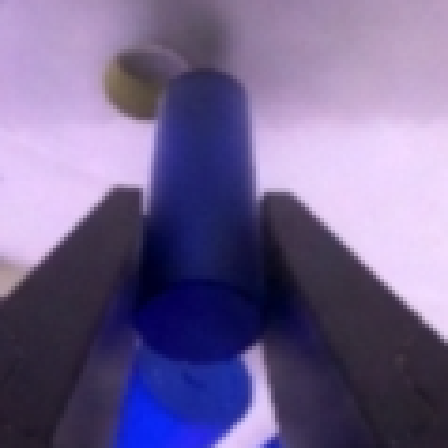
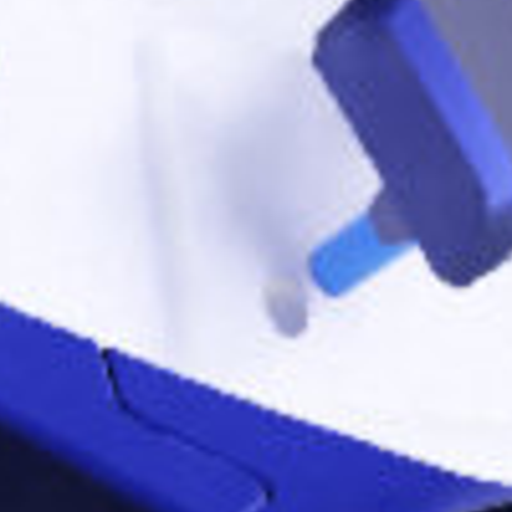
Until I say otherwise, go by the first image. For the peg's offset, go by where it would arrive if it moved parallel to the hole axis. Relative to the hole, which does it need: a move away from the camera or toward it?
away
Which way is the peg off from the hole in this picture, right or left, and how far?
Right, 10 mm
